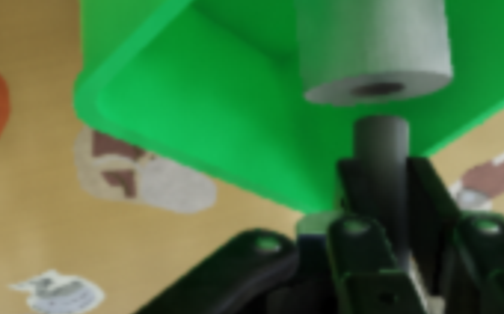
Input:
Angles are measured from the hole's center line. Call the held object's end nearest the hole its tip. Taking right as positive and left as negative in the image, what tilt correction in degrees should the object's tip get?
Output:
-5°
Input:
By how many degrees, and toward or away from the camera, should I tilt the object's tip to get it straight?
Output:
5 degrees, toward the camera.
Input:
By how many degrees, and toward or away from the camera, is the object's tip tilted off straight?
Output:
5 degrees, away from the camera.
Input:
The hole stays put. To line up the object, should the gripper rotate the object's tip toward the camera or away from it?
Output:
Rotate the tip 5° toward the camera.
